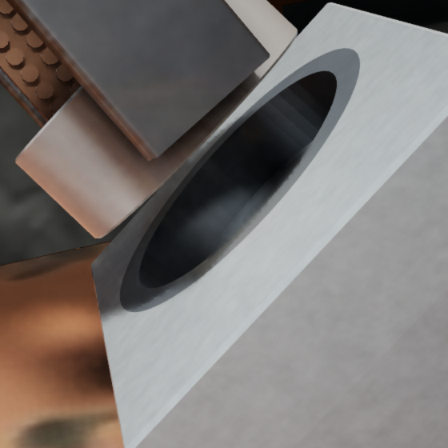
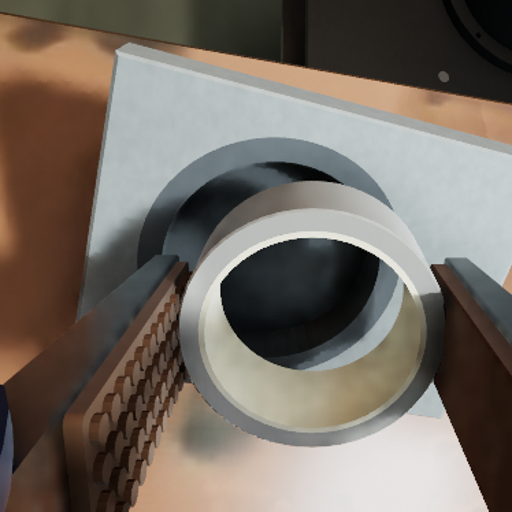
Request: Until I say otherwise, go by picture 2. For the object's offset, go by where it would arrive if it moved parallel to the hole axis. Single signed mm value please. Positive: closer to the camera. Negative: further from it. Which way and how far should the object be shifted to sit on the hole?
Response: 1.7

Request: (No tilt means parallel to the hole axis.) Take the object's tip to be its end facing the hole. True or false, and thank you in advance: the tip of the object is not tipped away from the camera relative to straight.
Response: False

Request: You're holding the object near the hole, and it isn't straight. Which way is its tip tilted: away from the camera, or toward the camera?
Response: away

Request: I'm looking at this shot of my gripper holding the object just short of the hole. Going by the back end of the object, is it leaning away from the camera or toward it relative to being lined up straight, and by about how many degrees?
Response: Toward the camera, 5°

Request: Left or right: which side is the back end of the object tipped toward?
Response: Left

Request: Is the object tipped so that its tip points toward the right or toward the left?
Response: Its tip points toward the right.

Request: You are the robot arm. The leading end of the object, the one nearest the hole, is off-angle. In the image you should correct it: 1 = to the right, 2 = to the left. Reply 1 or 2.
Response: 2

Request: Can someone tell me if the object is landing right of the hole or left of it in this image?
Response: It's landing right of it.
